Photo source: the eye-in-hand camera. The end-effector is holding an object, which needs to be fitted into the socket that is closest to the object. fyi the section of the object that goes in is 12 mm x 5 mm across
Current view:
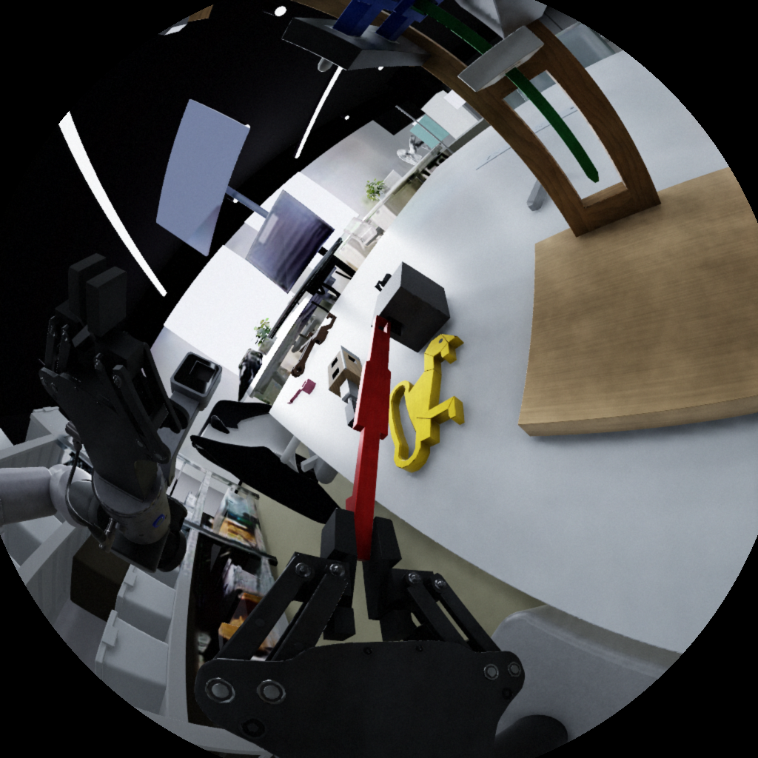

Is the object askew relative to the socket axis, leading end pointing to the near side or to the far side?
Far side
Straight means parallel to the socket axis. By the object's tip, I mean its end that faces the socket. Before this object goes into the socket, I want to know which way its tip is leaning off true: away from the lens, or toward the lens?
Away from the lens
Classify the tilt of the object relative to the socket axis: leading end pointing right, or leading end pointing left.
Left
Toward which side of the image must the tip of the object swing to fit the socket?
Right
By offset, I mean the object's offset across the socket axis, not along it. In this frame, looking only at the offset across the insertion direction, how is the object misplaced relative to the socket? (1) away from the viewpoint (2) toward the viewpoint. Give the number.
2
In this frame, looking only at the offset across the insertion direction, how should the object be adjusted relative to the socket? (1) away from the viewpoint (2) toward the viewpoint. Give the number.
1
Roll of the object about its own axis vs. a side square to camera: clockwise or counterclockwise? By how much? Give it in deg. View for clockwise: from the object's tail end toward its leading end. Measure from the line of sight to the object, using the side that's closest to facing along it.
23° clockwise
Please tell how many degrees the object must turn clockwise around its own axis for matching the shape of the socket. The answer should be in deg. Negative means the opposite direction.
3
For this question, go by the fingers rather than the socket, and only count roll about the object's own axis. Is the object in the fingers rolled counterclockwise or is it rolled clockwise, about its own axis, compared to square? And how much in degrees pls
2° counterclockwise
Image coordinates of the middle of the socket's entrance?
(394, 326)
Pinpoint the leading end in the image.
(382, 318)
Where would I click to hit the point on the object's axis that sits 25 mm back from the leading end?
(380, 337)
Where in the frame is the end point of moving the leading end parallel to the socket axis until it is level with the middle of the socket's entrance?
(382, 317)
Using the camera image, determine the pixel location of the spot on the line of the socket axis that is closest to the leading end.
(394, 327)
